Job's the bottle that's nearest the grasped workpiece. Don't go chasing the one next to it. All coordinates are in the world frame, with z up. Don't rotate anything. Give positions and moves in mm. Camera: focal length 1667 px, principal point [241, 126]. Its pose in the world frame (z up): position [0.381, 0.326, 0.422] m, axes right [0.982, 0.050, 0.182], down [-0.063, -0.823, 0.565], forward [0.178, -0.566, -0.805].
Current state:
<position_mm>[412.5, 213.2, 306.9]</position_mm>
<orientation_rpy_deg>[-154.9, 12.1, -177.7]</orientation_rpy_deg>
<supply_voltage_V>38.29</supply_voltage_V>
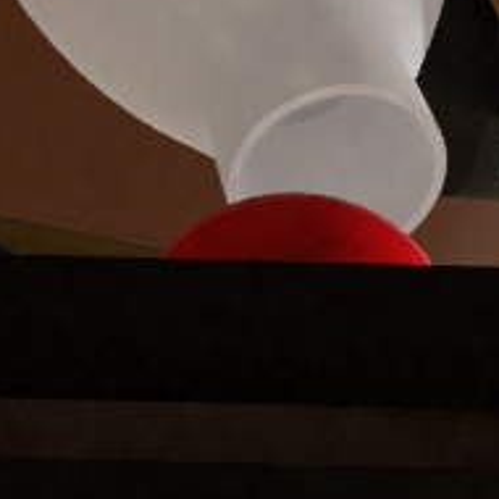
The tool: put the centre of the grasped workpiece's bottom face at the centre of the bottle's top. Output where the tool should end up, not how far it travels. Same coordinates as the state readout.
[421.8, 215.7, 285.9]

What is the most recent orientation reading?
[-154.9, 12.1, -177.7]

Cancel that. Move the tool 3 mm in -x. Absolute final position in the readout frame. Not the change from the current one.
[409.5, 213.2, 306.9]
